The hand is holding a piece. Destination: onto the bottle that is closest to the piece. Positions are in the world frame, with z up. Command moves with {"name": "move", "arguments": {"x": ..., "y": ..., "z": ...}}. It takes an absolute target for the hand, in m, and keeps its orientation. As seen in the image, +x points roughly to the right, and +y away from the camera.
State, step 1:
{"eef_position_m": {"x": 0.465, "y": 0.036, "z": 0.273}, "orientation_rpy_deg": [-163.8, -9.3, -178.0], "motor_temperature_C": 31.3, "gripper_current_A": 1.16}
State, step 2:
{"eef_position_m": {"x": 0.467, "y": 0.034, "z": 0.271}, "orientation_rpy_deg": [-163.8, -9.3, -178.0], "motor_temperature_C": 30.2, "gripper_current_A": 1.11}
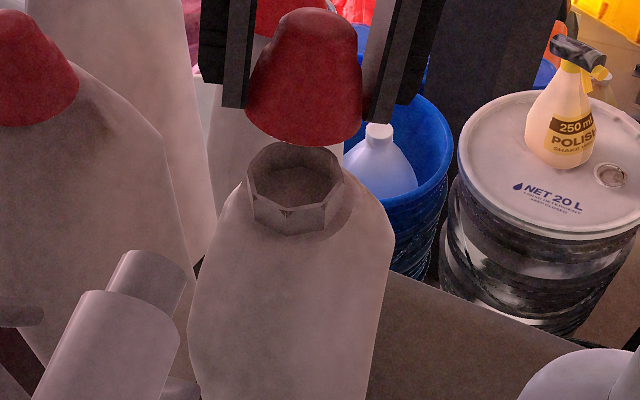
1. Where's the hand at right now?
{"x": 0.467, "y": 0.034, "z": 0.271}
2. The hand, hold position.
{"name": "move", "arguments": {"x": 0.467, "y": 0.034, "z": 0.271}}
